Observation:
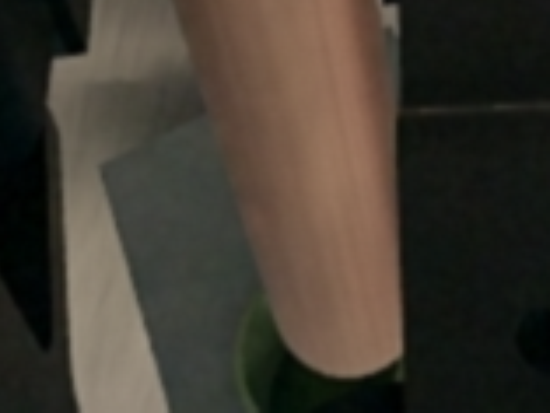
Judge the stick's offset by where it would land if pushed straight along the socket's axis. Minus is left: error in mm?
7.0 mm
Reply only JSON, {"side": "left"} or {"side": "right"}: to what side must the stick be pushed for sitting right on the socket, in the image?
{"side": "left"}
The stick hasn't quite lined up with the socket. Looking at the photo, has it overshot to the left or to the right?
It has overshot to the right.
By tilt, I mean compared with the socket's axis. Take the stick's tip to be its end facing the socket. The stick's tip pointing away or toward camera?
toward
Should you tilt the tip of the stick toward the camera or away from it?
away
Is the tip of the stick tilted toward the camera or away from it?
toward
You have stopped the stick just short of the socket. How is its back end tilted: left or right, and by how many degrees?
Right, 2.4°
